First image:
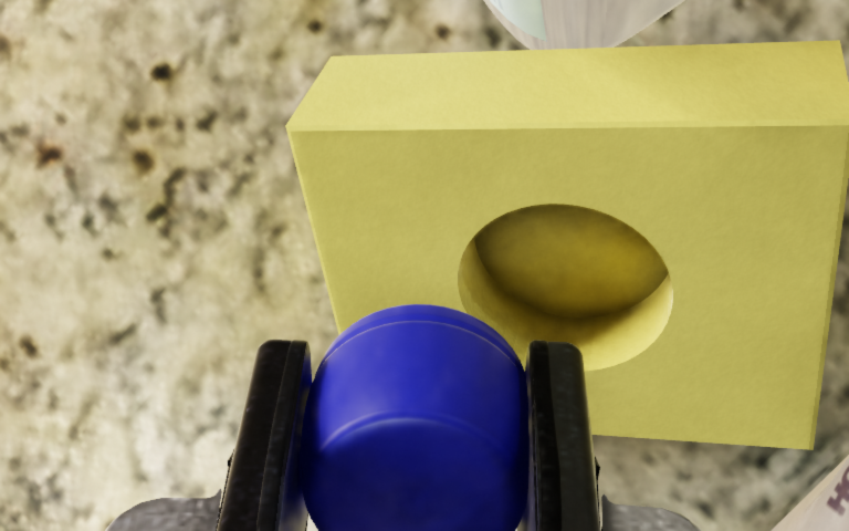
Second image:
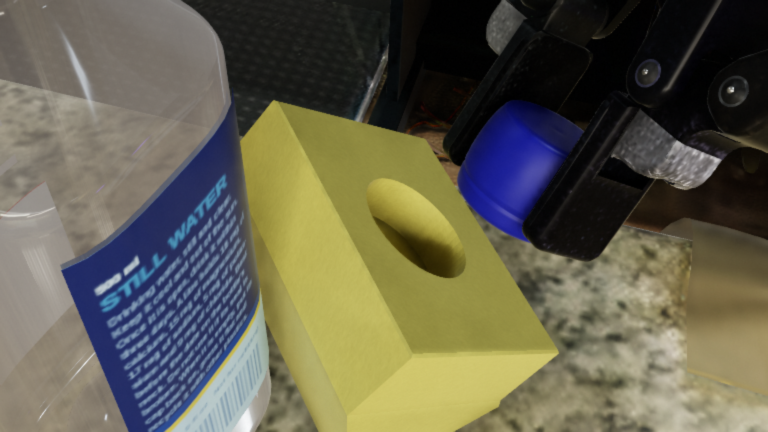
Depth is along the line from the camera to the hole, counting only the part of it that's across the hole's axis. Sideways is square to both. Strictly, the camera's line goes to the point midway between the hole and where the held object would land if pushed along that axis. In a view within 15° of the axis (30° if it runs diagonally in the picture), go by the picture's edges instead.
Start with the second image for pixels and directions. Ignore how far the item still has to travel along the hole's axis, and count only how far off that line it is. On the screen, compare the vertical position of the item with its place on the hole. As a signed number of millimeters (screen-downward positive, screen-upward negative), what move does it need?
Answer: -12.9 mm
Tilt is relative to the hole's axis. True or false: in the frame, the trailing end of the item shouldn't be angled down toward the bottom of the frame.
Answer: False
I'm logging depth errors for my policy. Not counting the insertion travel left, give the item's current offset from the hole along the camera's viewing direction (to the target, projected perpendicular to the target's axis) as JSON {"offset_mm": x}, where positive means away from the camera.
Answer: {"offset_mm": -11.1}
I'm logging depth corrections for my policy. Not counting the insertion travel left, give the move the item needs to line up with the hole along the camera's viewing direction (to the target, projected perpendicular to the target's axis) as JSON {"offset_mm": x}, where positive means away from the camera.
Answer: {"offset_mm": 11.1}
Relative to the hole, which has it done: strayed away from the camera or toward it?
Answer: toward
